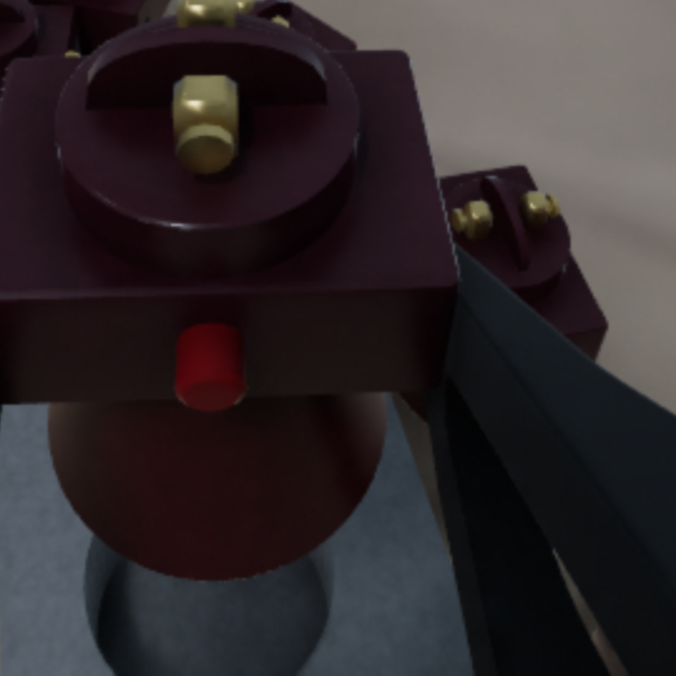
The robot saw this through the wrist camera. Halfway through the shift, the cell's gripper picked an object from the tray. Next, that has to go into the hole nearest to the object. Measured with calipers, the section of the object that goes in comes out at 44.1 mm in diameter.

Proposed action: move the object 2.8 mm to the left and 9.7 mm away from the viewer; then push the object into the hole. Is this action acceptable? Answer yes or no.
Yes. It's already straight, so go ahead.
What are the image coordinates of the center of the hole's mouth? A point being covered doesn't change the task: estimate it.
[209, 567]
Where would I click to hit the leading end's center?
[218, 402]
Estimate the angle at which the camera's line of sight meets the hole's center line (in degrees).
22 deg
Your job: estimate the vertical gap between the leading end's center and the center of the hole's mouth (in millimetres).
73.4 mm
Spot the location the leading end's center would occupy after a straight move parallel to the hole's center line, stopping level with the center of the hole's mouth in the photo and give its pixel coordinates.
[228, 625]
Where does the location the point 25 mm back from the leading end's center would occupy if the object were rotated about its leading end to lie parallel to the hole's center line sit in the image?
[213, 288]
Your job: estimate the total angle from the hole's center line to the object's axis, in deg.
1 deg
